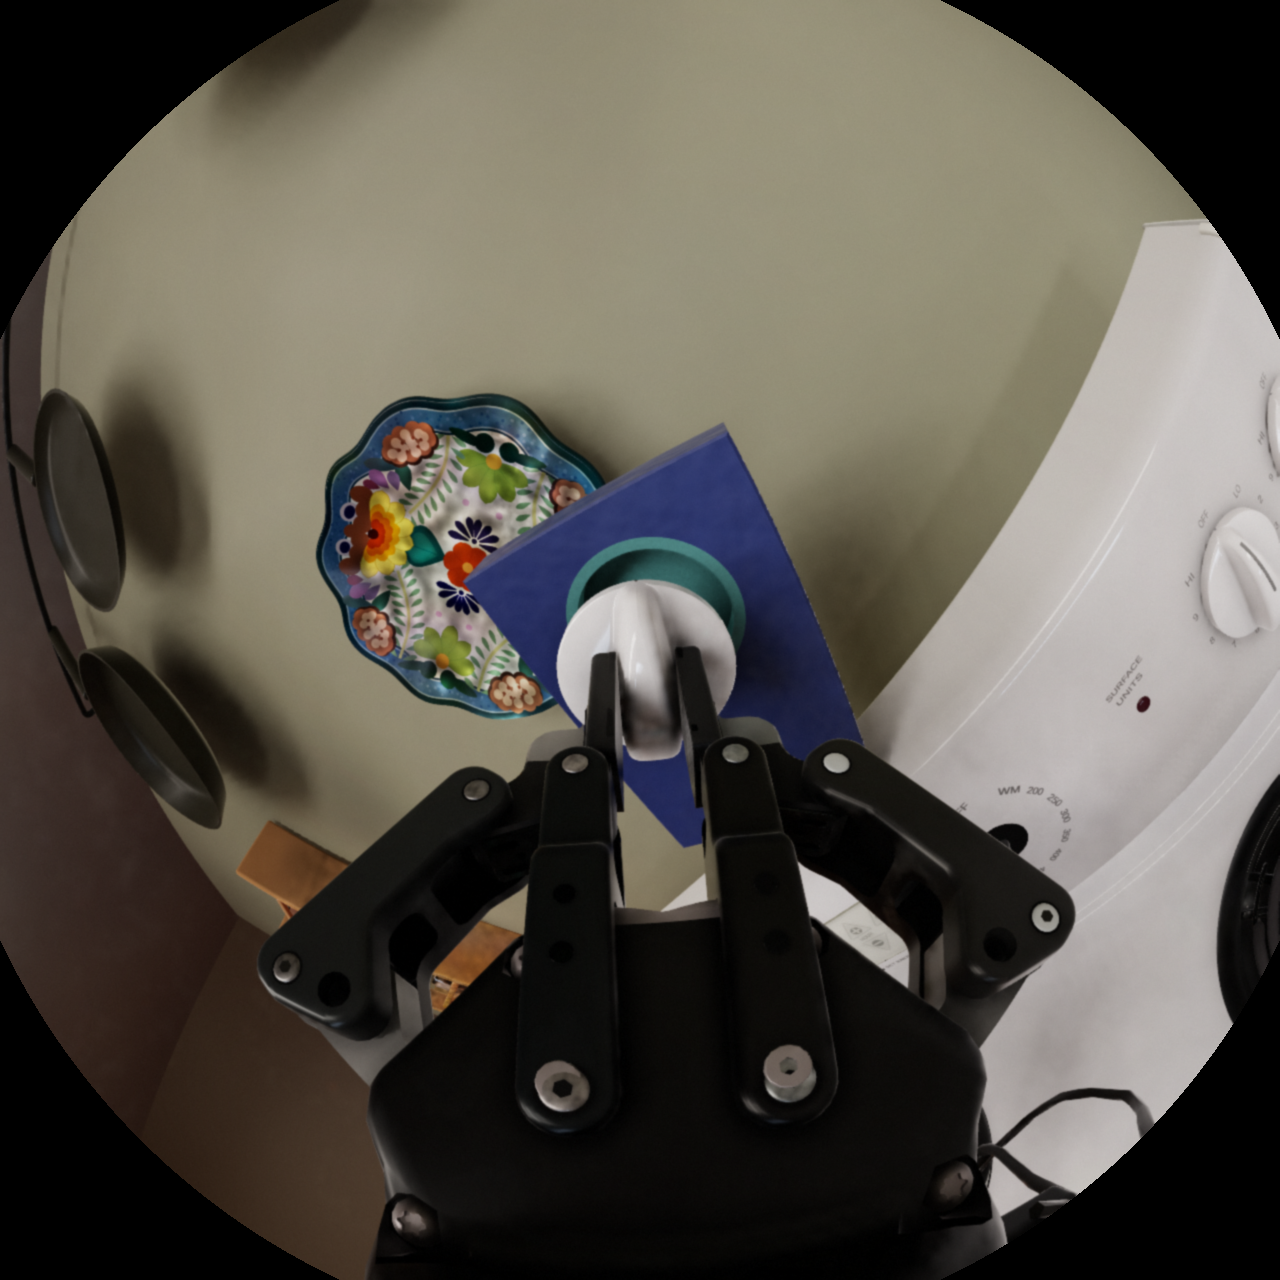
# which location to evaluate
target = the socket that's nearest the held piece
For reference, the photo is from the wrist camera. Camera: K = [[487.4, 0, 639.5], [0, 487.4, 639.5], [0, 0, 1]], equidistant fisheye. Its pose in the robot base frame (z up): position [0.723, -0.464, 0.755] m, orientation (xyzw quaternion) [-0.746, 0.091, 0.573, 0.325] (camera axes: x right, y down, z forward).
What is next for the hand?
Swing the held piece's rear end 4.6° left and 11.9° away from the camera, pivoting on its leading end. Move the held piece 0.5 mm right. Then push it straight in.
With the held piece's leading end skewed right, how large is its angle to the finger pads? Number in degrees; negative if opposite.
0.8
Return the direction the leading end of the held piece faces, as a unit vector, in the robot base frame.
[-0.56, 0.83, 0.02]
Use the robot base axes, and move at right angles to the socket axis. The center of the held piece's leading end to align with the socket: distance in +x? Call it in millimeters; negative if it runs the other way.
0.4
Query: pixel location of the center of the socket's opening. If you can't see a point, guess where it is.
[654, 622]
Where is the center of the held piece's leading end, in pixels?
[646, 664]
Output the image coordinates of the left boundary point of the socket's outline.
[577, 610]
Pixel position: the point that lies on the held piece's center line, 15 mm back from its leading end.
[647, 688]
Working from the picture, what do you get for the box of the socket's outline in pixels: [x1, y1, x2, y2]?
[577, 549, 733, 684]
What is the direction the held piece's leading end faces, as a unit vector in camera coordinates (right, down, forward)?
[0.00, -0.37, 0.93]
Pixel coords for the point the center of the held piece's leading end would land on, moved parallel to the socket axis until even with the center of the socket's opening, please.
[653, 622]
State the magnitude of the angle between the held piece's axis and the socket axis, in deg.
12.7
